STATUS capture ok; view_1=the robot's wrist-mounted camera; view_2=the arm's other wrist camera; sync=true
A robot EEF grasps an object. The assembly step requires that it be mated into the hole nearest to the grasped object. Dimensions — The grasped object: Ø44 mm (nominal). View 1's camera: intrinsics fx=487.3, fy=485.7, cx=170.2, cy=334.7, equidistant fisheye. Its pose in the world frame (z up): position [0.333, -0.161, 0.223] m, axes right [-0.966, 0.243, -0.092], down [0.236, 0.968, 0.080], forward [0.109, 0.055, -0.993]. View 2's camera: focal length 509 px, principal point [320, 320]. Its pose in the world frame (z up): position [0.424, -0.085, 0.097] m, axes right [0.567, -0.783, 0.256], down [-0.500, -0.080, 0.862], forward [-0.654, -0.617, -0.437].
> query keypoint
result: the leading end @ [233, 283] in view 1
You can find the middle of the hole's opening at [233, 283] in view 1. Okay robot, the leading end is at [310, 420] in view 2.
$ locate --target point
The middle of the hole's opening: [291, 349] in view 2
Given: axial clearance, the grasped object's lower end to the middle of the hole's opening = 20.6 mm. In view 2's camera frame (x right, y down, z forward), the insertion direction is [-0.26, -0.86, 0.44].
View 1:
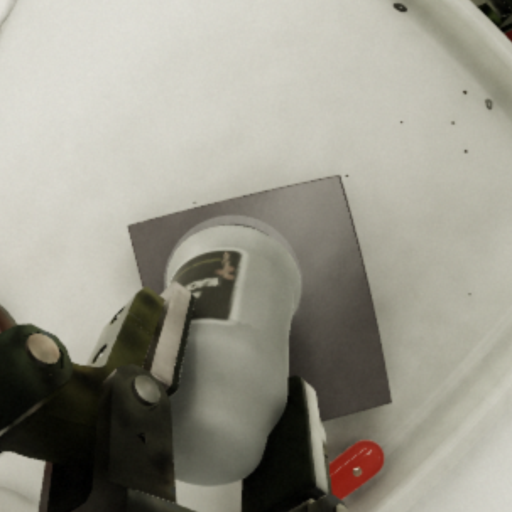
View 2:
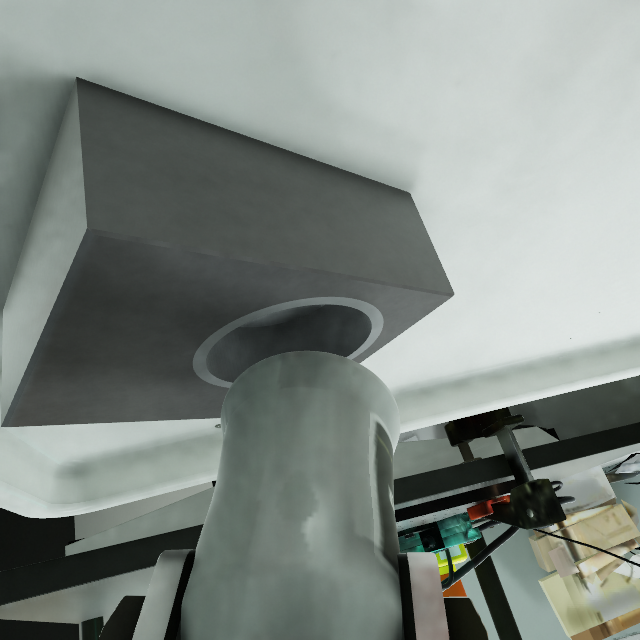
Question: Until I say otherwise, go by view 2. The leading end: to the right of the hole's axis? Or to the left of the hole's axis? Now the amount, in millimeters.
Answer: 0.2 mm right

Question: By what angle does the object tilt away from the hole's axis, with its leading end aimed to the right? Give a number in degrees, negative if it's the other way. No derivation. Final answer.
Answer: 13.4

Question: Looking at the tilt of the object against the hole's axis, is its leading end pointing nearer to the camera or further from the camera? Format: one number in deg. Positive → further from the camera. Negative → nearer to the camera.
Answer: 33.3

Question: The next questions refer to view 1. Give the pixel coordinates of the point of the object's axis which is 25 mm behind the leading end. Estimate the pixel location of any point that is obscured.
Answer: [224, 330]

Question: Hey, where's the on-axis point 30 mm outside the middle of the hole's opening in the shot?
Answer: [236, 281]

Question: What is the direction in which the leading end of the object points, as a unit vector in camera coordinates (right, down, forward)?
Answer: [0.21, -0.63, 0.75]

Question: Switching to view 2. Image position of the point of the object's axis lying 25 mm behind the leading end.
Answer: [303, 503]

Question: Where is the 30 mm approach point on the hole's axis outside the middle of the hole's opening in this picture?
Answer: [319, 458]

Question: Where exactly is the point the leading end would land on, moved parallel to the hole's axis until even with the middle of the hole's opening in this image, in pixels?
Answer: [291, 347]

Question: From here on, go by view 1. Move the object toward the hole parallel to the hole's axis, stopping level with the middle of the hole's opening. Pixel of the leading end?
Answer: [231, 285]

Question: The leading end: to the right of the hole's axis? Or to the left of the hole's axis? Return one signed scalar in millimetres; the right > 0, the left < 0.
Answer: -0.6

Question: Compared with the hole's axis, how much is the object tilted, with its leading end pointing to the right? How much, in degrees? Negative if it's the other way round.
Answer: 7.8

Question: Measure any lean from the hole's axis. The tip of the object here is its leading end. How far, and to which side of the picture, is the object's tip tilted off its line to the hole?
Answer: 7.8° to the right
